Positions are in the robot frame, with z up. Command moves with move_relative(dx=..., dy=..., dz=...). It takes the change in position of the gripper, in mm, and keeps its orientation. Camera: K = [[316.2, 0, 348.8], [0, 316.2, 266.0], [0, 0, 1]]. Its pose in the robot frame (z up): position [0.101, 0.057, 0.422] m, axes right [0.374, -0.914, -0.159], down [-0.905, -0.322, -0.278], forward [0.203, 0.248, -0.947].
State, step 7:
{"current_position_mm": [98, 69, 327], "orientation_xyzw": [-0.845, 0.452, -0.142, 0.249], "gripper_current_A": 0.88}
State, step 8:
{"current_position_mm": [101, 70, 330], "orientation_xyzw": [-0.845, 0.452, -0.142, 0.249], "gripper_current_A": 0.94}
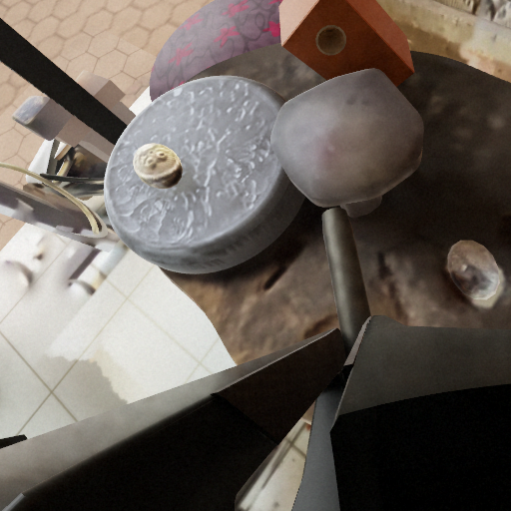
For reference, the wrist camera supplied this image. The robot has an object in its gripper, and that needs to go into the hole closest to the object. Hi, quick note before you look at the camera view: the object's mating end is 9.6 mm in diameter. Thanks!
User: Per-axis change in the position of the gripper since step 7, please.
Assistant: [3, 1, 3]
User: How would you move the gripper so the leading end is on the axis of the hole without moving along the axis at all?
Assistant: move_relative(dx=3, dy=-5, dz=0)
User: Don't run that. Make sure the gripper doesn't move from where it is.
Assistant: move_relative(dx=0, dy=0, dz=0)
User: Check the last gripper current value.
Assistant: 0.94 A
